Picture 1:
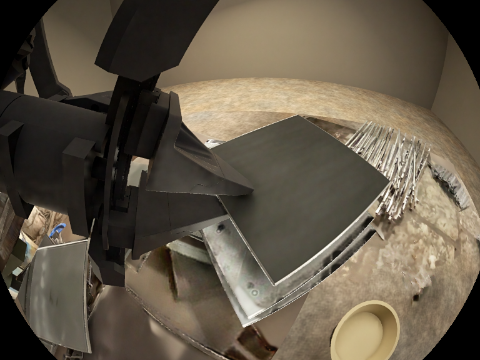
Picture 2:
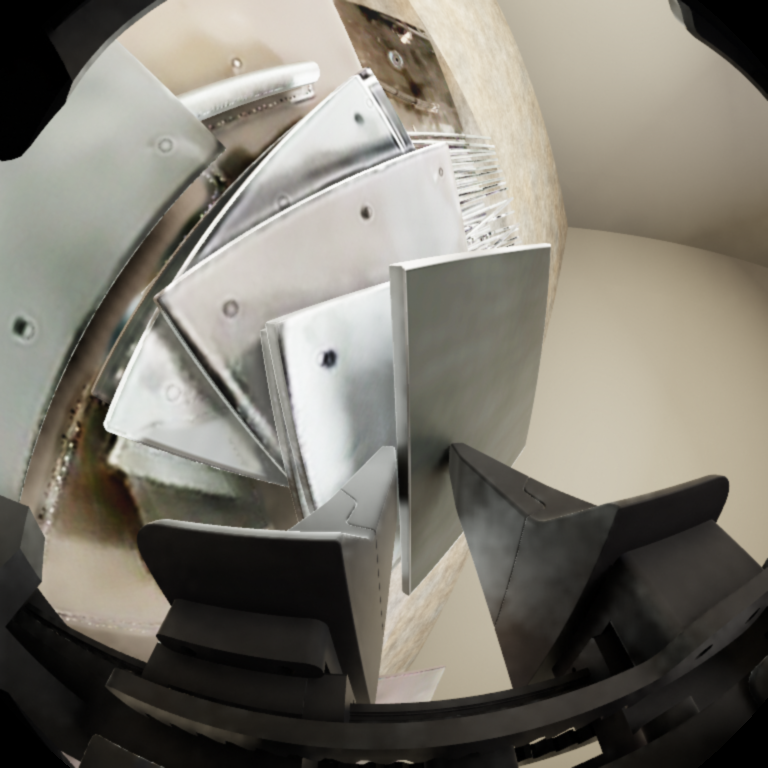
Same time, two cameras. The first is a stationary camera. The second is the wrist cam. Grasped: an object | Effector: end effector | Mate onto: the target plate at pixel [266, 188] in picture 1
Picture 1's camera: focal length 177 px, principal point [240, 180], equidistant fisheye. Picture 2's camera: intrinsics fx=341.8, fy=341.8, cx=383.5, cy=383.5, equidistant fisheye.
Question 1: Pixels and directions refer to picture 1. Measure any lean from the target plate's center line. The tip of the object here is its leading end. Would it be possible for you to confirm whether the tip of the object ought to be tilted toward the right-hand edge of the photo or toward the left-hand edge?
It ought to be tilted toward the left-hand edge.

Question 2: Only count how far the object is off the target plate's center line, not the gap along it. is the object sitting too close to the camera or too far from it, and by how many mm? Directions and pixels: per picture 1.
too far from the camera, 8.9 mm

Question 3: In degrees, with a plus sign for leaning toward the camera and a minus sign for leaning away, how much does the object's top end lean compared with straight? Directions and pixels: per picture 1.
+3.5°

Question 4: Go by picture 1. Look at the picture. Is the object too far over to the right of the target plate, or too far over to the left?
right

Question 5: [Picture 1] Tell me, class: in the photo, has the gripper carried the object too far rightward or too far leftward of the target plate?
It has carried it too far rightward.

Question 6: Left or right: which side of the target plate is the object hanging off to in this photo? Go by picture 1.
right
